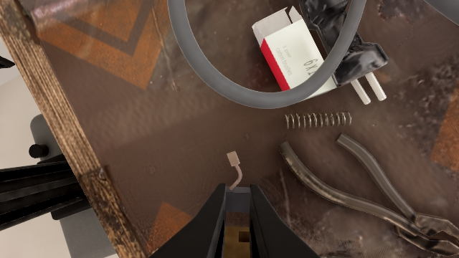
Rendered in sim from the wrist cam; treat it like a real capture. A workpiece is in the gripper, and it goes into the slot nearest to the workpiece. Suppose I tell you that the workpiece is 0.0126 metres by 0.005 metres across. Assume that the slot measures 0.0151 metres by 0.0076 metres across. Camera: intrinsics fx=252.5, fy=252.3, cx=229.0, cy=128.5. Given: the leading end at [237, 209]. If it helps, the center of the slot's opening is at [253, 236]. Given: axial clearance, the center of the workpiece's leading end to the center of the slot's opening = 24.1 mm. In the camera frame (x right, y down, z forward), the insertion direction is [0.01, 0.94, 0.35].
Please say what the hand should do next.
Swing the workpiece's back end 4° toward the camera, pivoting on its leading end. Turn it 5° counterclockwise, as seen from its back end. Move the workpiece 7.7 mm right and 9.1 mm away from the camera. Then guide it straight in.
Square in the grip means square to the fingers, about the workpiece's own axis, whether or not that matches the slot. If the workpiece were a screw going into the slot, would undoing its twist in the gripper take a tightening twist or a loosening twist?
It would take a loosening twist of 6 degrees.
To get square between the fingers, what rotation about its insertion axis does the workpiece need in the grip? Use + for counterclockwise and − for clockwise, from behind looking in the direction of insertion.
6°
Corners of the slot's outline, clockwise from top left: [238, 231], [267, 232], [268, 243], [238, 242]
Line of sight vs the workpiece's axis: 56°
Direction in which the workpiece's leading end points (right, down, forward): [0.02, 0.96, 0.29]
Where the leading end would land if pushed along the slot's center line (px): [237, 250]
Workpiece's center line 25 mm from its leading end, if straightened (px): [238, 160]
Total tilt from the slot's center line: 4°
